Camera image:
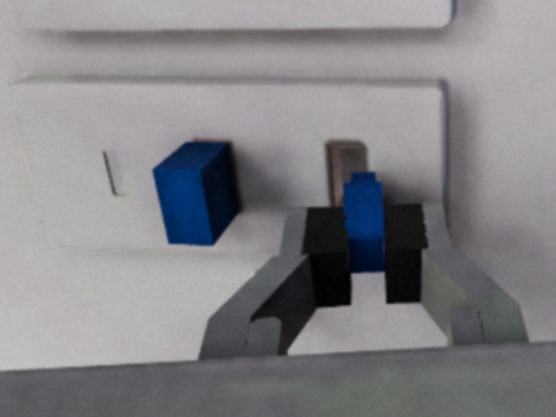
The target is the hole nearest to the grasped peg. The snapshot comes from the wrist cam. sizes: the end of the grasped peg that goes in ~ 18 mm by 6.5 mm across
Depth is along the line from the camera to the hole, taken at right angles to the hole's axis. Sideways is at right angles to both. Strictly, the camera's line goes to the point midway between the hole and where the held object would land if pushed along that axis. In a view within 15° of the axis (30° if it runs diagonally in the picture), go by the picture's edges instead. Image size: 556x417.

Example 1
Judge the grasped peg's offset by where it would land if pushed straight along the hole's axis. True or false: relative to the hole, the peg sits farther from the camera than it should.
True

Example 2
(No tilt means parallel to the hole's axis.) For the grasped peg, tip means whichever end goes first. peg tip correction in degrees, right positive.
9

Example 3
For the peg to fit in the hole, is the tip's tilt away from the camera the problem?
Yes

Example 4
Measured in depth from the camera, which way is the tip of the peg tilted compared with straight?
Away from the camera

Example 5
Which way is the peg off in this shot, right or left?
It's off to the right.

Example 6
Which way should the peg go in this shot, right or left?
It should go left.
